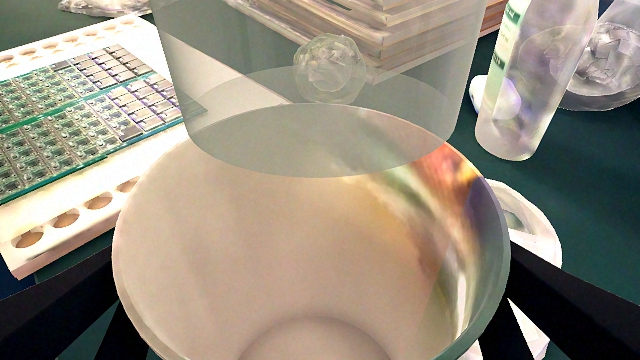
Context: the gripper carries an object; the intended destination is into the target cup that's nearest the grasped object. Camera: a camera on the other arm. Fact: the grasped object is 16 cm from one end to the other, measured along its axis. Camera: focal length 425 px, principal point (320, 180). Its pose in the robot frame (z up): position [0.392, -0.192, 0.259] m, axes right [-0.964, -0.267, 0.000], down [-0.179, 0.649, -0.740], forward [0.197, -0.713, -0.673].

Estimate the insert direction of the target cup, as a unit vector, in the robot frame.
[0.00, 0.00, -1.00]

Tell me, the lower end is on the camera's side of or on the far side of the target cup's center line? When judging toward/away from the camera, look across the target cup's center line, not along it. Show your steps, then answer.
Lower end at (320, 106), target cup at (312, 204)
Gap along the axis ≈ 24.6 mm
Pushed straight in, it lands at (320, 195)
Its miss has a component of 9.6 px away from the camera
Scale that way ≈ 3.02 px/mm
Offset = 9.6 / 3.02 = 3.2 mm
=> far side

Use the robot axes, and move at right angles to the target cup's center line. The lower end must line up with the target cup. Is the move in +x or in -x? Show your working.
Move right ≈ -1.8 mm, along [-0.96, -0.28, 0.00]
Move away from the camera ≈ -3.2 mm, along [0.28, -0.96, 0.00]
x: -1.8 × -0.96 + -3.2 × 0.28 = 0.8 mm
=> +x

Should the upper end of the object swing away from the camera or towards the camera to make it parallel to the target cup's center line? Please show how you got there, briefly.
If it were straight, the object would be seen about 58° from end-on
It's seen about 67° from end-on
Its upper end leans 67 - 58 = 9° away from the camera, so its lower end points towards the camera
=> towards

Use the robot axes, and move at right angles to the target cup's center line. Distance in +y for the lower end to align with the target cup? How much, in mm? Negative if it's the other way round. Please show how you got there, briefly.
Move right ≈ -1.8 mm, along [-0.96, -0.28, 0.00]
Move away from the camera ≈ -3.2 mm, along [0.28, -0.96, 0.00]
y: -1.8 × -0.28 + -3.2 × -0.96 = 3.6 mm
=> 3.6

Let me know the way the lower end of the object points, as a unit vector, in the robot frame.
[-0.06, 0.15, -0.99]

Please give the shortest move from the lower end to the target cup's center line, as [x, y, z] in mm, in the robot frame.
[0.8, 3.6, 0.0]

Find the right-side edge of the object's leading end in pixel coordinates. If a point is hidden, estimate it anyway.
(452, 103)

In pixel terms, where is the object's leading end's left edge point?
(188, 108)

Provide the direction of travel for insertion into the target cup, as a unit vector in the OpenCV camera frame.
[0.00, 0.74, 0.67]

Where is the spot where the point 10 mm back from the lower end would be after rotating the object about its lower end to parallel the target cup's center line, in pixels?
(320, 59)
